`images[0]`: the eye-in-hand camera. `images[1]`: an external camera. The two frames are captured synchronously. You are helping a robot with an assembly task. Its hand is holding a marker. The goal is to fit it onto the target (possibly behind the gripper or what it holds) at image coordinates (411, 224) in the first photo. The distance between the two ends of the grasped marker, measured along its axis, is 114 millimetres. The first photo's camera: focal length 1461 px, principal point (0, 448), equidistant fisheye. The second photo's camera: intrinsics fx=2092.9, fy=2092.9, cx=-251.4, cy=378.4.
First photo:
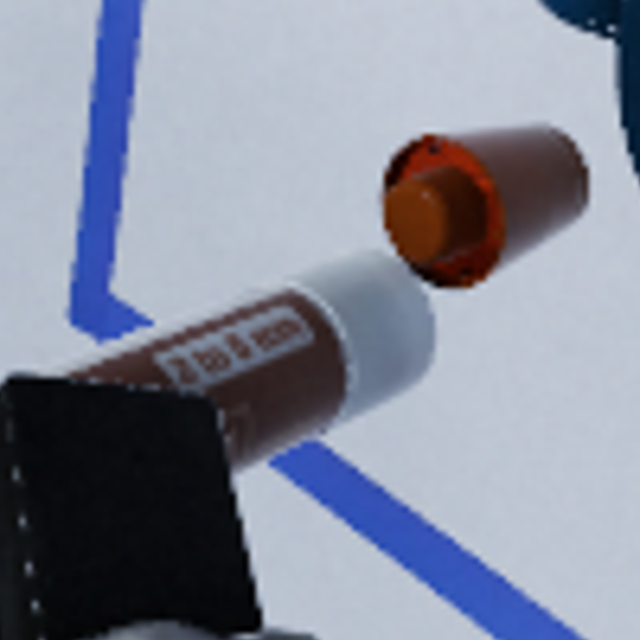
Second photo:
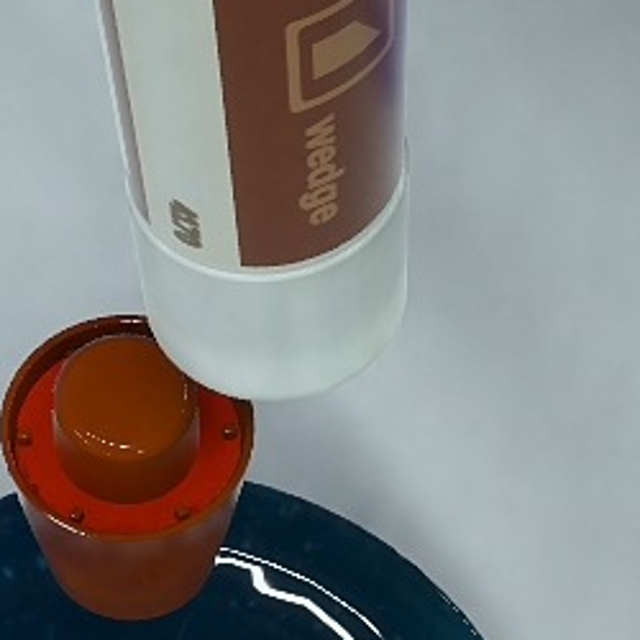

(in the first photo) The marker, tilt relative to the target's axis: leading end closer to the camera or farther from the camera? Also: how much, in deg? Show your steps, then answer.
If it were straight, the marker would be seen about 45° from end-on
It's seen about 40° from end-on
Its back end leans 45 - 40 = 5° closer to the camera, so its leading end points farther from the camera
So: farther, 5 degrees
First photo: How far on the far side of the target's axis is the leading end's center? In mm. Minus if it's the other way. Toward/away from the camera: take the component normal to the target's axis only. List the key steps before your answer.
The first photo: leading end at (374, 322), target at (411, 224)
The second photo: leading end at (274, 293), target at (124, 391)
Let g be the gap along the axis, d the offset away from the first photo's camera, and s the offset downward in the first photo
s ≈ 9.2 mm
In the first photo it looks 7.9 mm out along the axis: 0.67 g + 0.74 d - 0.03 s = 7.9
In the second photo it looks 10.9 mm across the axis (right is positive): 0.93 d + 0.37 s = 10.9
Solving: g = 3.3 mm, d = 8.1 mm
So: 8.1
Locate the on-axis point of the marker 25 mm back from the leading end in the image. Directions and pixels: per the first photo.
(237, 382)
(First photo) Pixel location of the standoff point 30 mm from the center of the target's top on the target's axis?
(225, 288)
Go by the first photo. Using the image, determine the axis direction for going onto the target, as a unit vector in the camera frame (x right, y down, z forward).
[0.81, -0.31, 0.50]
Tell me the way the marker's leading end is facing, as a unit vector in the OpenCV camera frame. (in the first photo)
[0.76, -0.31, 0.57]
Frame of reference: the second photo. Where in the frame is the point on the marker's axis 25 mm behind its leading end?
(256, 80)
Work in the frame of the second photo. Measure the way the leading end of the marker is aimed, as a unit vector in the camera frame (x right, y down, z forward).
[0.25, 0.49, 0.84]
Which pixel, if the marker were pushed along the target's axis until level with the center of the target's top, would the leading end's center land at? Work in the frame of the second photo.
(272, 315)
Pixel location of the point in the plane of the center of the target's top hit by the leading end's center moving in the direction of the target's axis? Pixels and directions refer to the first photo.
(392, 315)
